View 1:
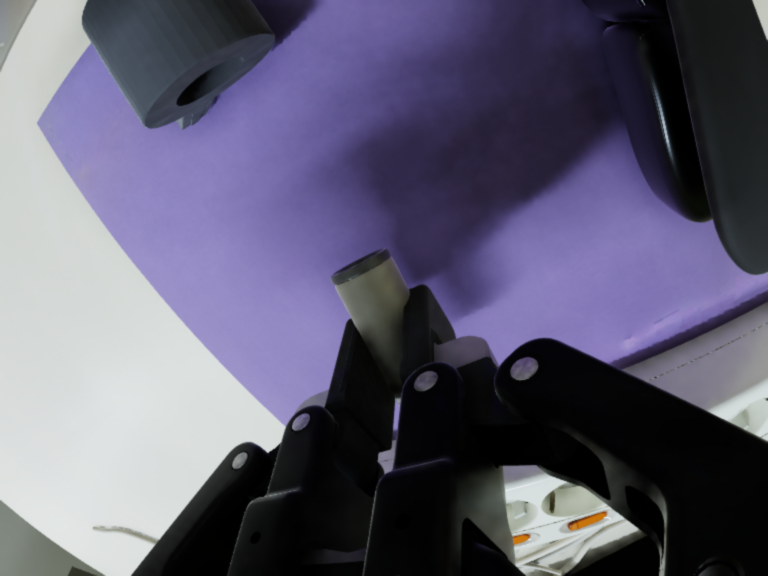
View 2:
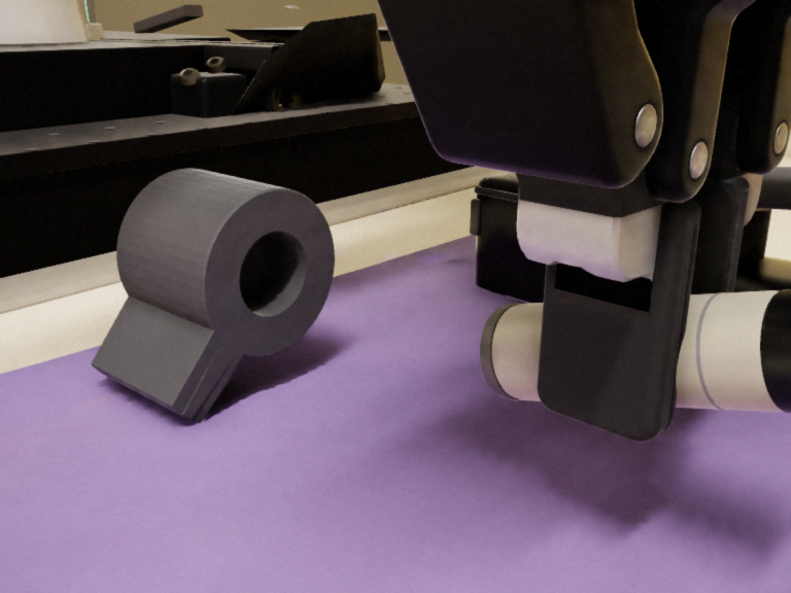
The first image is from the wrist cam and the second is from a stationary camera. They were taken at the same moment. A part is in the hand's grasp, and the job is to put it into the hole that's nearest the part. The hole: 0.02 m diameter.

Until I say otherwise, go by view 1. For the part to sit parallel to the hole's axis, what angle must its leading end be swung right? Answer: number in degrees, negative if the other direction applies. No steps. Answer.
-7
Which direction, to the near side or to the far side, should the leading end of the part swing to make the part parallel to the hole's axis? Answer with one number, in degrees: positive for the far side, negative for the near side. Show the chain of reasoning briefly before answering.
If it were straight, the part would be seen about 109° from end-on
It's seen about 94° from end-on
Its rear end leans 109 - 94 = 15° to the near side, so its leading end points to the far side
Answer: -15
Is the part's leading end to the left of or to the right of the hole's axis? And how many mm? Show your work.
Leading end at [358, 261], hole at [209, 81]
Gap along the axis ≈ 62.3 mm
Pushed straight in, it lands at [227, 70]
Its miss has a component of 21.4 px right
Scale that way ≈ 4.02 px/mm
Offset = 21.4 / 4.02 = 5.3 mm
Answer: right, 5.3 mm
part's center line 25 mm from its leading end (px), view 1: [398, 339]
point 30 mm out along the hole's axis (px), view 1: [273, 175]
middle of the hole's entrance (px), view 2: [274, 274]
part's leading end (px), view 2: [509, 351]
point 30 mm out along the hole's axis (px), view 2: [368, 304]
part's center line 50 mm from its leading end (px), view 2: [778, 350]
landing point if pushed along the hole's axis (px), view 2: [289, 281]
